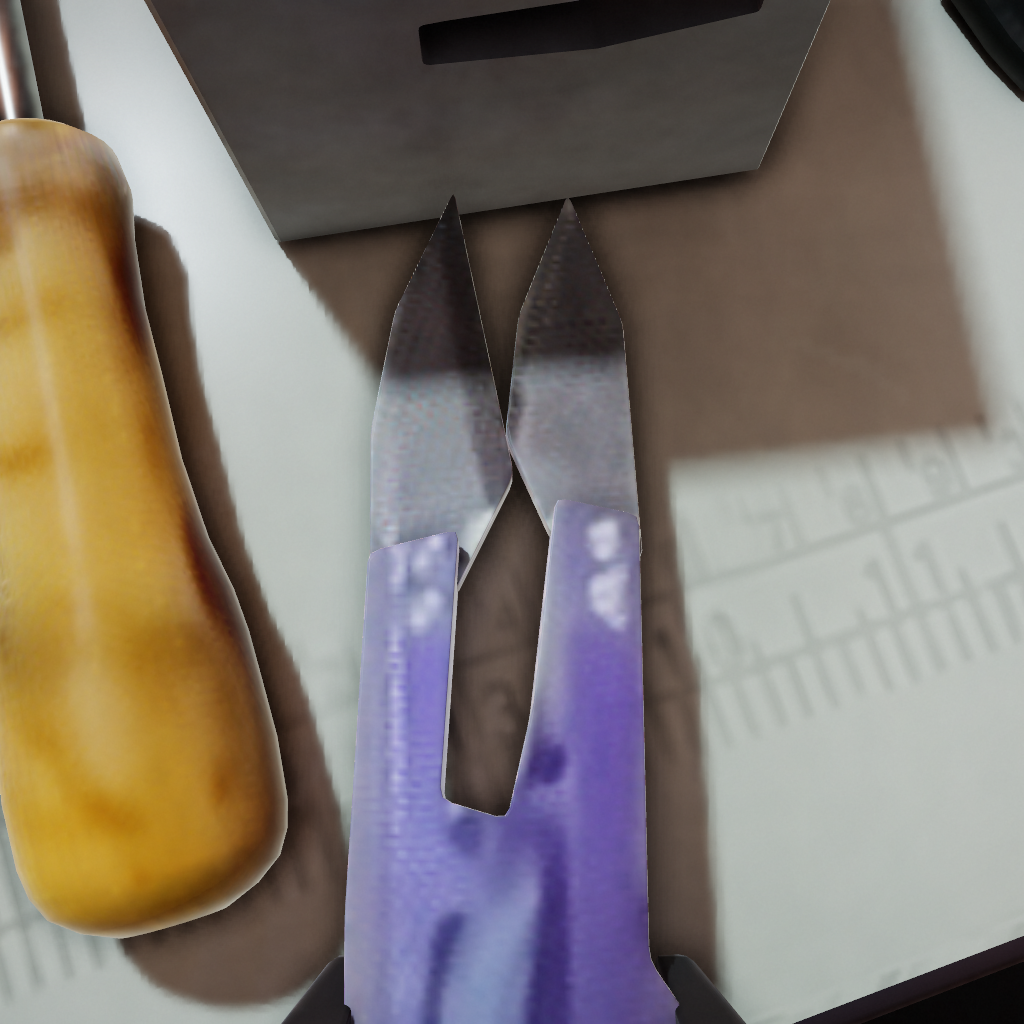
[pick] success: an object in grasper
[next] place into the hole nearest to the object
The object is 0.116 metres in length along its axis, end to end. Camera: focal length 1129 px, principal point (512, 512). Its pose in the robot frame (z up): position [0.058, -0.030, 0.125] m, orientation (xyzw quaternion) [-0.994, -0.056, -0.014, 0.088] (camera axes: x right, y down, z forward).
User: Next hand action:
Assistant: Swing the object's tail end 9° right and 10° farther from the camera, pivoting on its leading end. Move the object 11 mm right and 23 mm closer to the camera. Then guide it straight in.
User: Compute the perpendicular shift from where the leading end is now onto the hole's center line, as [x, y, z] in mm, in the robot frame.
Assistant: [6.7, 1.8, 24.0]
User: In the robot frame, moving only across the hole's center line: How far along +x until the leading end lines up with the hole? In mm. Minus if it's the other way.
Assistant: 7
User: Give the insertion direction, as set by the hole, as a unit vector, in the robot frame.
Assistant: [-0.26, 0.97, 0.00]
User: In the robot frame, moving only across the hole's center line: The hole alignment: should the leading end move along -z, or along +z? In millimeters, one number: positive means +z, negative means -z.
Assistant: 24
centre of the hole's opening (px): (592, 24)
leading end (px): (509, 197)
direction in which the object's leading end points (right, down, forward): [0.02, -0.95, 0.32]
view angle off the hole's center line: 58°
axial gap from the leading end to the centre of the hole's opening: 4 mm
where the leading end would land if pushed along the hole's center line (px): (504, 166)
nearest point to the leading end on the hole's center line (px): (599, 61)
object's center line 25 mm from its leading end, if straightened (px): (546, 422)
